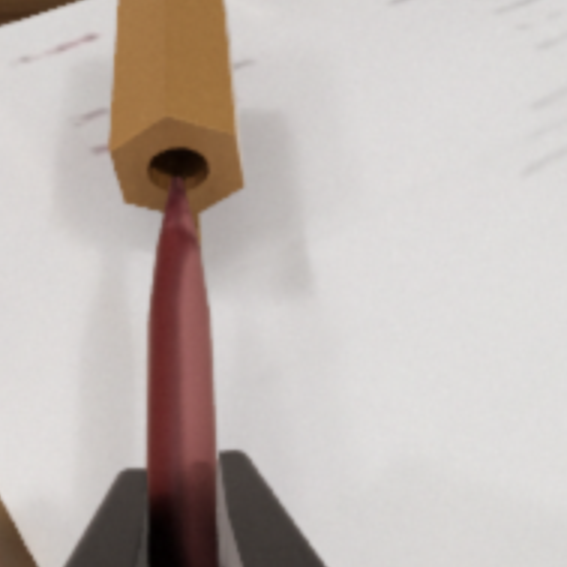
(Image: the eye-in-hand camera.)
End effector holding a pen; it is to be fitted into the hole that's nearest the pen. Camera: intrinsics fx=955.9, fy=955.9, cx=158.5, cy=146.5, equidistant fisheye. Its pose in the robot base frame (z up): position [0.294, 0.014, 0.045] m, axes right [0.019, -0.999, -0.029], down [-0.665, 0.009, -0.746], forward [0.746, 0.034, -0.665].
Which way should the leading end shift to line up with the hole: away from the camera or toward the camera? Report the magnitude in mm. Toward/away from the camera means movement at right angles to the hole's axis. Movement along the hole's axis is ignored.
away, 0.3 mm
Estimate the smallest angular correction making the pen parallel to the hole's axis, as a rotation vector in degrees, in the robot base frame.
[0, 0, 0]
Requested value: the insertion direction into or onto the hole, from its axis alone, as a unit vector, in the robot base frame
[1.00, 0.02, 0.00]
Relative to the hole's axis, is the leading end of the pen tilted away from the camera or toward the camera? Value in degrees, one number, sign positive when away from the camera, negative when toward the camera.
0
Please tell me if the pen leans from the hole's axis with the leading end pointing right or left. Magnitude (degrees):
0 degrees
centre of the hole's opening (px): [178, 170]
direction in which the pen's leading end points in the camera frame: [0.00, -0.67, 0.74]
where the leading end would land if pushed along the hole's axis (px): [176, 169]
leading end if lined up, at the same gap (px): [178, 179]
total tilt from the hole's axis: 0 degrees
